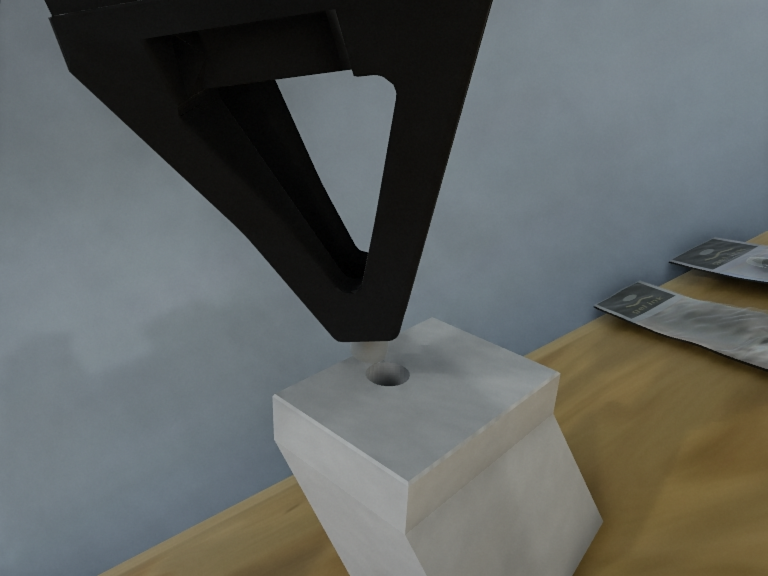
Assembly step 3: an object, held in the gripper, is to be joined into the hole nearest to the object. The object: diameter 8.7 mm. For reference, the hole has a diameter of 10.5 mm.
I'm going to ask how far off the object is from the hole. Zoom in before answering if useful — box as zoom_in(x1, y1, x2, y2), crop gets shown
zoom_in(310, 290, 450, 430)
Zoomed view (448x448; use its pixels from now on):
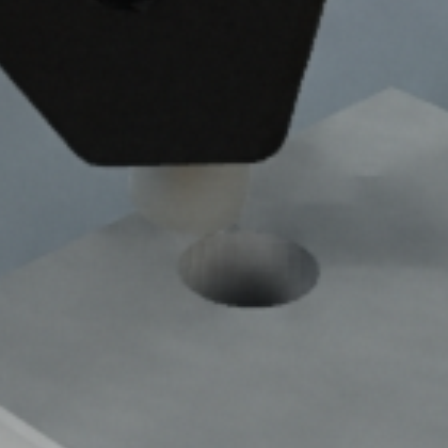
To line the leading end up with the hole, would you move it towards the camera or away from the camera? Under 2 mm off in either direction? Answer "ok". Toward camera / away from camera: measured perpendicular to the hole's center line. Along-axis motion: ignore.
ok
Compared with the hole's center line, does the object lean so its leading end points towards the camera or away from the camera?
away
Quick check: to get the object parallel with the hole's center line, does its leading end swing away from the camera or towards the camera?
towards
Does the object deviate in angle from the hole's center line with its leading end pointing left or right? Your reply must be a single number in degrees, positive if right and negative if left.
-8
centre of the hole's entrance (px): (248, 268)
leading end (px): (187, 193)
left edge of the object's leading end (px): (127, 185)
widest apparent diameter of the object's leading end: 120 px
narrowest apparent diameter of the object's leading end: 79 px
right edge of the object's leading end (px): (246, 202)
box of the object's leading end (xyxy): [128, 154, 246, 235]
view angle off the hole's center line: 58 degrees
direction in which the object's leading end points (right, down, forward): [-0.18, 0.80, 0.57]
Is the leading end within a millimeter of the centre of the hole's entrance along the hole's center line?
no
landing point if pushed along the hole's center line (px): (185, 256)
